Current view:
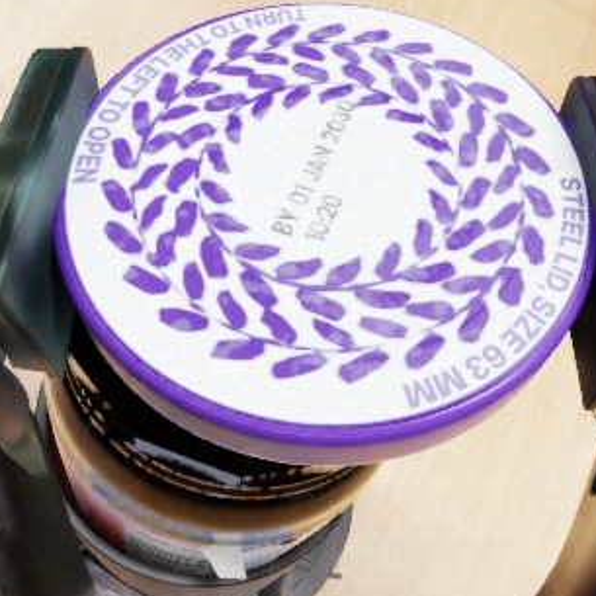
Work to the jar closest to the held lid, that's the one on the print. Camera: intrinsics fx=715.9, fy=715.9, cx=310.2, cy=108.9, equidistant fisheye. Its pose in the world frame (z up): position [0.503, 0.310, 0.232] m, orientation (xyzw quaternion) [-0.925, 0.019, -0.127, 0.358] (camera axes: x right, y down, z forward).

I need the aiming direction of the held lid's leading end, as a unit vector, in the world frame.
[0.18, -0.06, -0.98]
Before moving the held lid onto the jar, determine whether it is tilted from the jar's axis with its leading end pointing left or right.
right
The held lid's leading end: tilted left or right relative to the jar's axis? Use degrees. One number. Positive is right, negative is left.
11
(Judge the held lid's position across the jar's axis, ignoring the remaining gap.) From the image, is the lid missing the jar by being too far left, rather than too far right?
No
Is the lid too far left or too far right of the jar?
right
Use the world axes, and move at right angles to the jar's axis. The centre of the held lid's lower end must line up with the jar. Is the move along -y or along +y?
+y
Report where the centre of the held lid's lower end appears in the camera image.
[325, 217]
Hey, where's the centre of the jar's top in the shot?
[252, 290]
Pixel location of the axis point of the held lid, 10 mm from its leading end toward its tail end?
[329, 167]
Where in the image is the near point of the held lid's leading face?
[240, 455]
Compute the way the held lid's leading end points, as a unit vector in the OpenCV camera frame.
[-0.03, 0.71, 0.71]
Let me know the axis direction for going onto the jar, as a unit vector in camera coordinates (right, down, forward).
[-0.22, 0.67, 0.71]
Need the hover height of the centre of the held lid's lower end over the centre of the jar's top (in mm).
24.0
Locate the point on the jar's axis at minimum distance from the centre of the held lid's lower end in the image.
[281, 202]
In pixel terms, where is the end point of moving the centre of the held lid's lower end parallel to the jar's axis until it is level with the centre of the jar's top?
[288, 302]
